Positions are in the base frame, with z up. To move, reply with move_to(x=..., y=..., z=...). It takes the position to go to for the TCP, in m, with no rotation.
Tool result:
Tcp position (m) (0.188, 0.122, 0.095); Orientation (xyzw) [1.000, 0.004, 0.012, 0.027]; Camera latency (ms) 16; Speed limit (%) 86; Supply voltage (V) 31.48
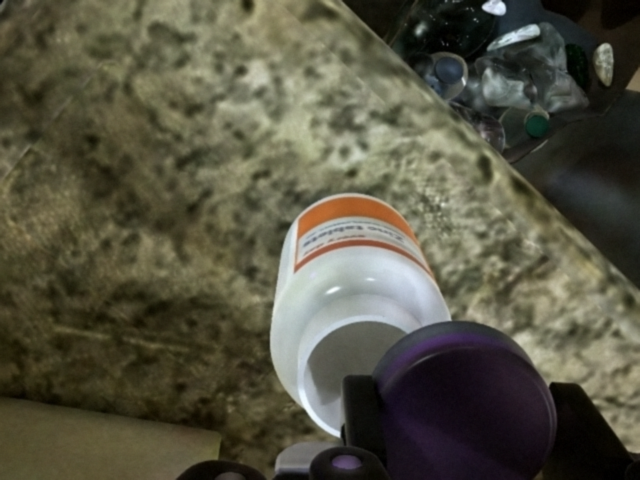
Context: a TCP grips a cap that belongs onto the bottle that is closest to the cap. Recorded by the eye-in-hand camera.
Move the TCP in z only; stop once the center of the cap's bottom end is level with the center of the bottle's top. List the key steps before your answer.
Now at (0.188, 0.122, 0.095)
Move by (0.000, 0.000, -0.014)
x: 0.188 + 0.000 = 0.188
y: 0.122 + 0.000 = 0.122
z: 0.095 - 0.014 = 0.081
Answer: move_to(x=0.188, y=0.122, z=0.081)

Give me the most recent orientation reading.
[1.000, 0.004, 0.012, 0.027]
